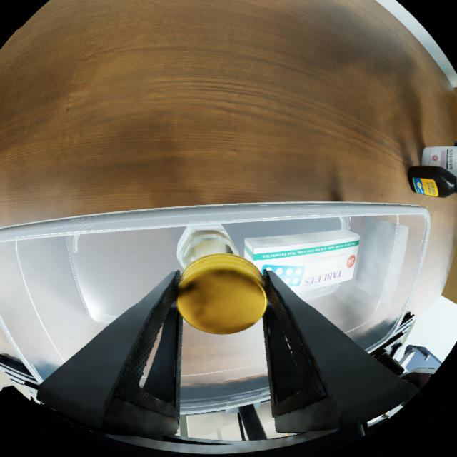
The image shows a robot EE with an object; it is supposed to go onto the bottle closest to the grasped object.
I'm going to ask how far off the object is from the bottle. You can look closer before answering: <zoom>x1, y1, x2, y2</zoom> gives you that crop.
<zoom>160, 210, 300, 350</zoom>
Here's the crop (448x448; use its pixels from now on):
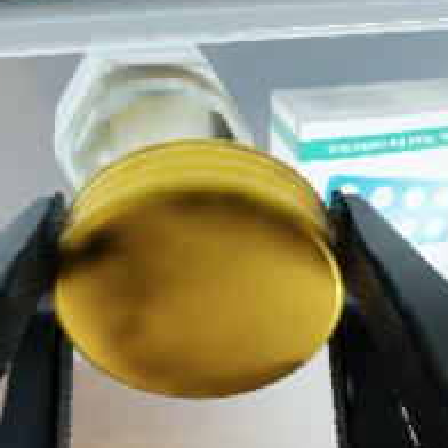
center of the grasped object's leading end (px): [198, 258]
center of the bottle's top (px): [164, 174]
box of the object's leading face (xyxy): [60, 136, 335, 352]
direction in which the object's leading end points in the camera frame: [-0.03, -0.35, 0.94]
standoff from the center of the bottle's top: 3.28 cm
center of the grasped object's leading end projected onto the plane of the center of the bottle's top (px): [166, 173]

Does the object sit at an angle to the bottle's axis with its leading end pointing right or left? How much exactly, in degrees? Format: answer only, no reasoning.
right, 13°

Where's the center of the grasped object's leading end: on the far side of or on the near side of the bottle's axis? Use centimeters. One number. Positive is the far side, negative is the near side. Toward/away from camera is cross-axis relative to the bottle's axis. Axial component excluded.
-0.01

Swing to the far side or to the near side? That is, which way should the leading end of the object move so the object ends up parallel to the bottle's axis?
far side
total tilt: 13°
